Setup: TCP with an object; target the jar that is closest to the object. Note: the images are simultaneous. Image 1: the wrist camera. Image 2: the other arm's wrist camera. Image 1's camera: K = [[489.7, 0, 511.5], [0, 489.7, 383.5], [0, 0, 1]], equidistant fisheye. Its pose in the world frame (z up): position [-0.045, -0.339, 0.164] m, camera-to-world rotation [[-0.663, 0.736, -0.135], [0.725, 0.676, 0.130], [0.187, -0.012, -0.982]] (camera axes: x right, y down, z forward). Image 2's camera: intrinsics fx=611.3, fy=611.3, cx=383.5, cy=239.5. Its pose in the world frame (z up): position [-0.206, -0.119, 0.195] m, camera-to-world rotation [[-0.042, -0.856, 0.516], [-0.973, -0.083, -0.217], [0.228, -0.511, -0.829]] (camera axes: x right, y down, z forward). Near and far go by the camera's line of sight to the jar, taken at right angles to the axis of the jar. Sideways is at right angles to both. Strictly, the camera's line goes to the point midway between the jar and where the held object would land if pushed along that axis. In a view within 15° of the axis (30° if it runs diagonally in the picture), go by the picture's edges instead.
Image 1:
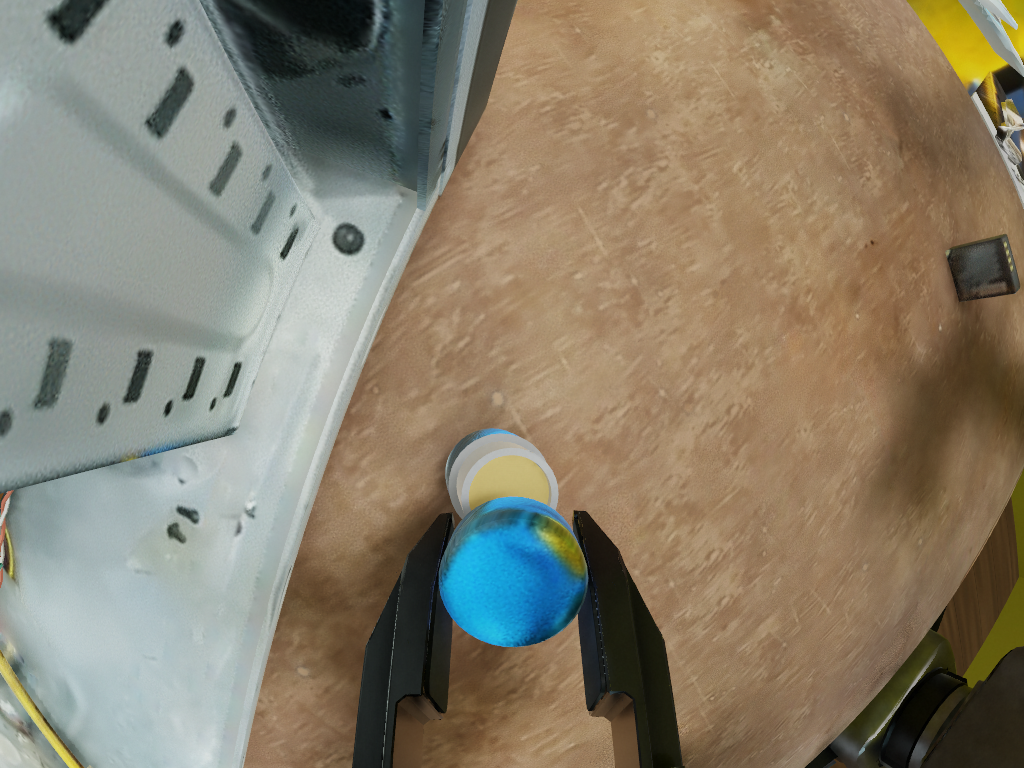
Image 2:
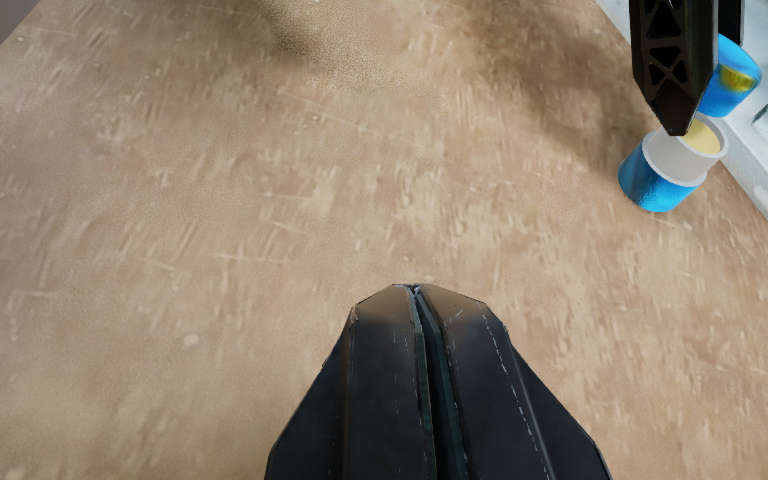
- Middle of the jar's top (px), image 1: x=510, y=496
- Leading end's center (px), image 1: x=513, y=559
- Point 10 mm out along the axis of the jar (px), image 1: x=518, y=505
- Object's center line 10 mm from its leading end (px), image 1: x=513, y=572
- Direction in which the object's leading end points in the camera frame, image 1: [0.00, 0.03, 1.00]
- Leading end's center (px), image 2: x=693, y=90
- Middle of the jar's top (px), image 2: x=699, y=132
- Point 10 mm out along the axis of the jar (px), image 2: x=715, y=116
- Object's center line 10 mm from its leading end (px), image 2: x=712, y=71
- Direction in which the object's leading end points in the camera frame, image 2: [-0.37, 0.58, 0.72]
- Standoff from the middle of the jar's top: 0.0122 m
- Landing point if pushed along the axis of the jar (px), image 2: x=675, y=110
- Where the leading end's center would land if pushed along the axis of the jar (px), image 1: x=505, y=544

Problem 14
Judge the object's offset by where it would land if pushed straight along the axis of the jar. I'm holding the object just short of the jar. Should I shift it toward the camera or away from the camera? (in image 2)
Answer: I should shift it toward the camera.

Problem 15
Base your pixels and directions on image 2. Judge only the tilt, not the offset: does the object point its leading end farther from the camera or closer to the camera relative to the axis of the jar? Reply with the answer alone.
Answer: Closer

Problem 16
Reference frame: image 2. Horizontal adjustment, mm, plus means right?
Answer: 13.7 mm

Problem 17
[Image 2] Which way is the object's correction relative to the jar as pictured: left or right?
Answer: Right

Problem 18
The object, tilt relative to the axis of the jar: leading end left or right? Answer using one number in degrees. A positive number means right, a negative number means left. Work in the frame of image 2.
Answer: -2

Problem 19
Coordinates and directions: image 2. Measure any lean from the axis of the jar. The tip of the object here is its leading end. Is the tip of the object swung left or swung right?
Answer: It's swung left.

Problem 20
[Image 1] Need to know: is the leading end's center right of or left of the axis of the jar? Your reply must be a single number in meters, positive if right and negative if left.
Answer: -0.0016

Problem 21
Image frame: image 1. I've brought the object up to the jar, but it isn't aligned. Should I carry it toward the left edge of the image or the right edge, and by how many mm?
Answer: The right edge, 1.6 mm
